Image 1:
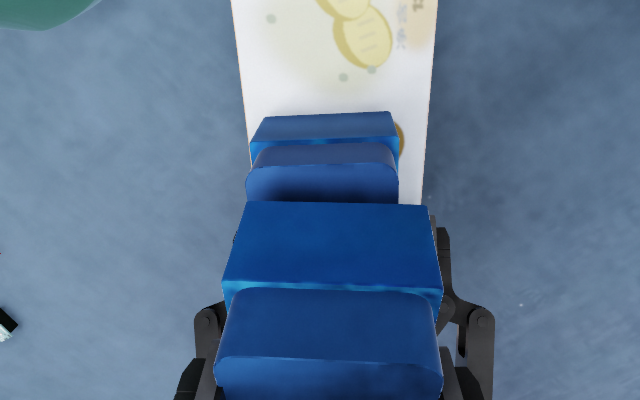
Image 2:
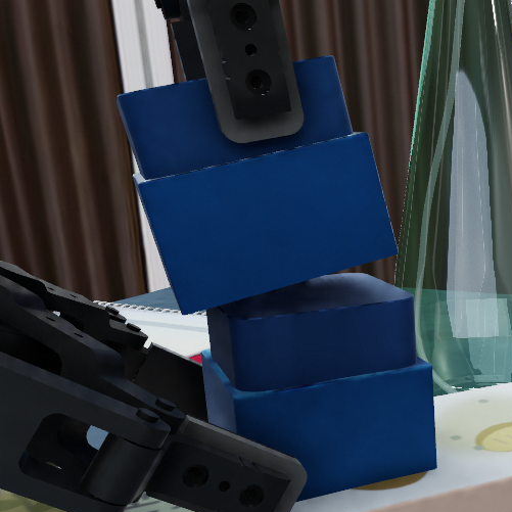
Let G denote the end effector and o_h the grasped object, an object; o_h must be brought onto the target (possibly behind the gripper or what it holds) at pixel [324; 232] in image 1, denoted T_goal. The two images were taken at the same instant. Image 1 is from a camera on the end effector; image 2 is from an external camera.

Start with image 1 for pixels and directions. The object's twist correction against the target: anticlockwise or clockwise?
The twist correction is anticlockwise.
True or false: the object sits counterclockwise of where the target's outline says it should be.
False.
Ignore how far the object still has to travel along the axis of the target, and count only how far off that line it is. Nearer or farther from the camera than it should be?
farther
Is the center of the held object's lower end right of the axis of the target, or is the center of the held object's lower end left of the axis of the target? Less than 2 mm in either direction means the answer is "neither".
right
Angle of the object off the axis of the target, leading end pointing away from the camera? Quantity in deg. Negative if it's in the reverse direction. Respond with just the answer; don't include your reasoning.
-10.9
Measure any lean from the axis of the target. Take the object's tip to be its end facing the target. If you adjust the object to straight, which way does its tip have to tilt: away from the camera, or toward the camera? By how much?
Away from the camera, 10.9 degrees
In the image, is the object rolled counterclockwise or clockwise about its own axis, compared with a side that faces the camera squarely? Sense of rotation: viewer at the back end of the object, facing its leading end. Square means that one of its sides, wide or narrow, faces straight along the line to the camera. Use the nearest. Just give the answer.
counterclockwise
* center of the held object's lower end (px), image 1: [335, 266]
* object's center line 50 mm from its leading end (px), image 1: [329, 387]
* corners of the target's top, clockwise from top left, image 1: [241, 167], [400, 161], [397, 290], [260, 292]
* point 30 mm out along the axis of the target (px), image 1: [319, 277]
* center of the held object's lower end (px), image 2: [277, 267]
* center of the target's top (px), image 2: [306, 292]
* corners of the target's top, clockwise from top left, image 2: [199, 288], [362, 270], [422, 297], [232, 321]
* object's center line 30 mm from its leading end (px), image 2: [250, 176]
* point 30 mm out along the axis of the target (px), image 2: [298, 202]
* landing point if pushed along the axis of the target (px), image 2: [280, 298]
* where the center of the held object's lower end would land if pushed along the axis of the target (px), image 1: [335, 252]
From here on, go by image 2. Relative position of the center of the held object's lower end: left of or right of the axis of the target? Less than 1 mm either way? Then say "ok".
left
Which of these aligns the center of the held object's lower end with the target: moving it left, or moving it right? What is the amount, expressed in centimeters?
right, 0.85 cm
